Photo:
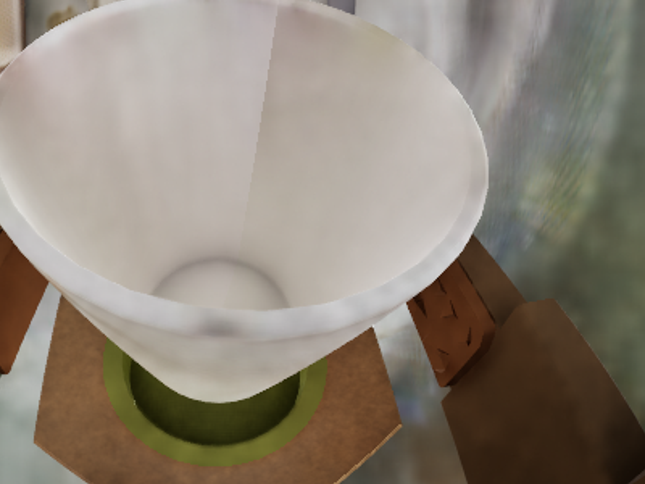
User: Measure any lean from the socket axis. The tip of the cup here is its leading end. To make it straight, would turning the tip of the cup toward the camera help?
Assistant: Yes
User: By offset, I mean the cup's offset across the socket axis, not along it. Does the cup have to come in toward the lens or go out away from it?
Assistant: in
